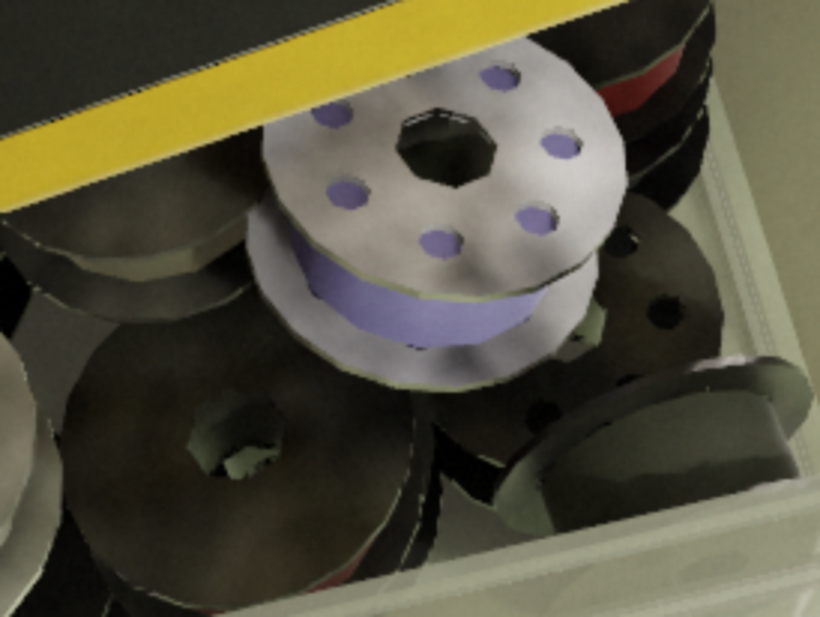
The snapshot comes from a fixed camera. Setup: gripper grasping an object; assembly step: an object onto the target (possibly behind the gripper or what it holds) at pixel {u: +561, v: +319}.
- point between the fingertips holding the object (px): [450, 24]
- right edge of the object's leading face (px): [595, 252]
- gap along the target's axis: 14.7 mm
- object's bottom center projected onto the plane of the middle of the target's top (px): [437, 351]
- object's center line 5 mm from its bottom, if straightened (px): [416, 204]

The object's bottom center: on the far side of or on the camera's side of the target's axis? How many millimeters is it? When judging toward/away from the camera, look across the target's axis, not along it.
camera's side, 1.4 mm

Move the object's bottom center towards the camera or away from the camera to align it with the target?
away

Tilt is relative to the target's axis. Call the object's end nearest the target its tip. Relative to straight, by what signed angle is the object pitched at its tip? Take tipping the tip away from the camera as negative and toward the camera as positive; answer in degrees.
+10°

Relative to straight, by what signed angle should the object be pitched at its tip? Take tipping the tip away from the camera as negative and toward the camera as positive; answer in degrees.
-10°
